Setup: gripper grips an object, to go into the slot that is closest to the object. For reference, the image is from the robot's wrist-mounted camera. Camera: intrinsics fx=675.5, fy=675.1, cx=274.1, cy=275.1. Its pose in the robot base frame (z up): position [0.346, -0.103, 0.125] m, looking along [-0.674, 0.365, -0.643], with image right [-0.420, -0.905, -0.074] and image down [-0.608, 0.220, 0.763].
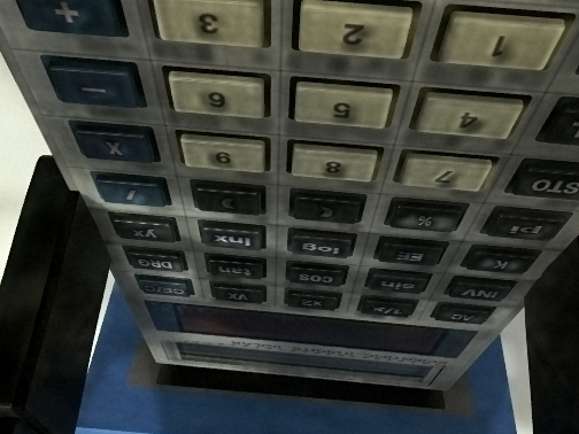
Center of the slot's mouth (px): (301, 373)
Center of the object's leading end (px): (302, 355)
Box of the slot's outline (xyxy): [155, 340, 444, 409]
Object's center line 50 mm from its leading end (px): (315, 267)
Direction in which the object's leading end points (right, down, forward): [-0.01, 0.42, 0.91]
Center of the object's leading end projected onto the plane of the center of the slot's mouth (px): (299, 375)
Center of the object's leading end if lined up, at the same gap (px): (304, 353)
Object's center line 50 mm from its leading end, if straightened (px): (322, 208)
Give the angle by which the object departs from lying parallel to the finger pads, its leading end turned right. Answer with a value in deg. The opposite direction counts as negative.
0
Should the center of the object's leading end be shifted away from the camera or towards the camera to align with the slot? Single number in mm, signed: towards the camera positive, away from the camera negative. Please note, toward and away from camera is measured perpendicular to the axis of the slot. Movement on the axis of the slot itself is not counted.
-0.7
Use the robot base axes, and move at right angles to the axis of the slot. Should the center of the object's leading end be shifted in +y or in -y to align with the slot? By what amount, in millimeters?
-y, 0.3 mm
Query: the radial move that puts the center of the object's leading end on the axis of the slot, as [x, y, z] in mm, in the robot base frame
[-0.2, -0.3, -0.6]
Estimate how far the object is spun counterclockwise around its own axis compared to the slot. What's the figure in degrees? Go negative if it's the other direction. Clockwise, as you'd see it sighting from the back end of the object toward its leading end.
-1
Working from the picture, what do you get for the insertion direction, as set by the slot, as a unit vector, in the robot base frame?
[-0.89, 0.46, 0.00]
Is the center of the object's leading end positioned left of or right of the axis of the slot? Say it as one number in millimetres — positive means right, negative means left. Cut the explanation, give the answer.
-0.3
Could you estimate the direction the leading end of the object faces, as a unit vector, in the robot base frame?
[-0.86, 0.43, -0.26]
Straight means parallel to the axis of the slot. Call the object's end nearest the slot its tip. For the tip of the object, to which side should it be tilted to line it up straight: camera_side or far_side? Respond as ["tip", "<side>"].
["tip", "camera_side"]
